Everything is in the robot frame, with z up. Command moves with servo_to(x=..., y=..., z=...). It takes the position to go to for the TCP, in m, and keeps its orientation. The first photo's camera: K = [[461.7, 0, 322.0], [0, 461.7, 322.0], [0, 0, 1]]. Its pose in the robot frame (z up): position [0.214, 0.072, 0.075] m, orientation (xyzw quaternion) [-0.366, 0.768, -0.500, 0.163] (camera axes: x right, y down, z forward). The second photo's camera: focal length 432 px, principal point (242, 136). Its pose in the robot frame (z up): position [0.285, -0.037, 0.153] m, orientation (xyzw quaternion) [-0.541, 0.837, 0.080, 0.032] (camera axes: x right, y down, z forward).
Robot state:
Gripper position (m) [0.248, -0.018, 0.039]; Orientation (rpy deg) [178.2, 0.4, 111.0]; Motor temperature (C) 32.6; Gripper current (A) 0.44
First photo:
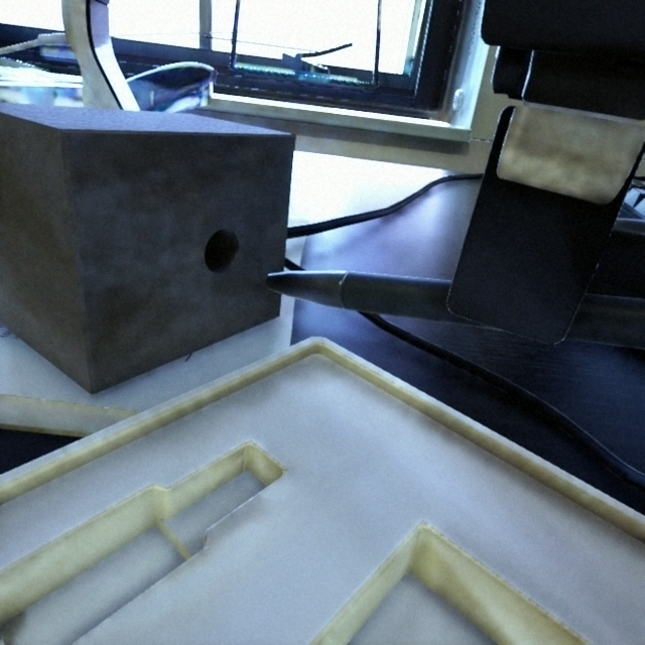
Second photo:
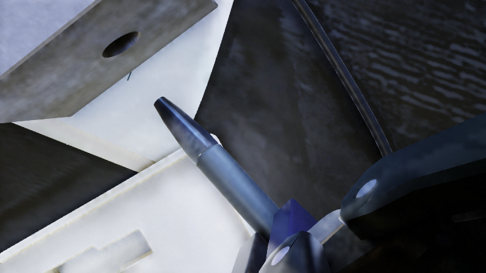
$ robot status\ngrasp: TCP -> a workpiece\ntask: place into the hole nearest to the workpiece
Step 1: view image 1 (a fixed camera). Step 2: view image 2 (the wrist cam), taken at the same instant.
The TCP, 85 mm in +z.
servo_to(x=0.248, y=-0.018, z=0.124)
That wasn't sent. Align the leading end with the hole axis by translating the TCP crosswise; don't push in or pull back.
servo_to(x=0.248, y=-0.019, z=0.041)
